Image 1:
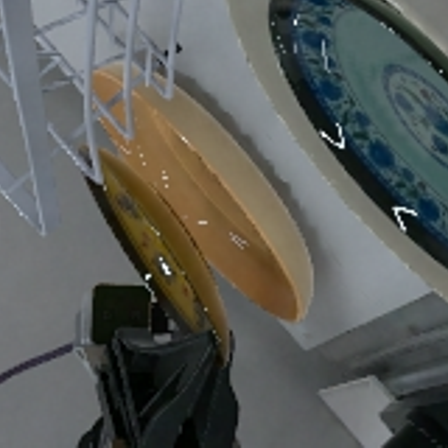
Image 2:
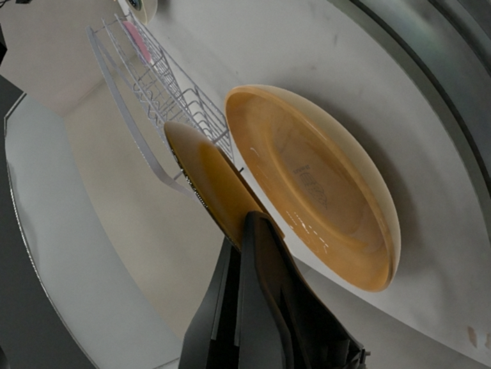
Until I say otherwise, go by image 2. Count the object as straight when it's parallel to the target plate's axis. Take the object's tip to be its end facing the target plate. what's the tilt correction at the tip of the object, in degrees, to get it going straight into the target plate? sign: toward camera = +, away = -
-6.6°
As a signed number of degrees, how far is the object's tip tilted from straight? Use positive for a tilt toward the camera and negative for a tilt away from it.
+6.6°
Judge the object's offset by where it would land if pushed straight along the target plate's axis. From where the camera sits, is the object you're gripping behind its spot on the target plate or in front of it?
In front
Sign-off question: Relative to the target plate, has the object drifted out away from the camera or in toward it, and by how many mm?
In toward the camera, 15.1 mm
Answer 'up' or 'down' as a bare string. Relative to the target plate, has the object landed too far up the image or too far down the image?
up
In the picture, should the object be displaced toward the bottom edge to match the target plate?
Yes
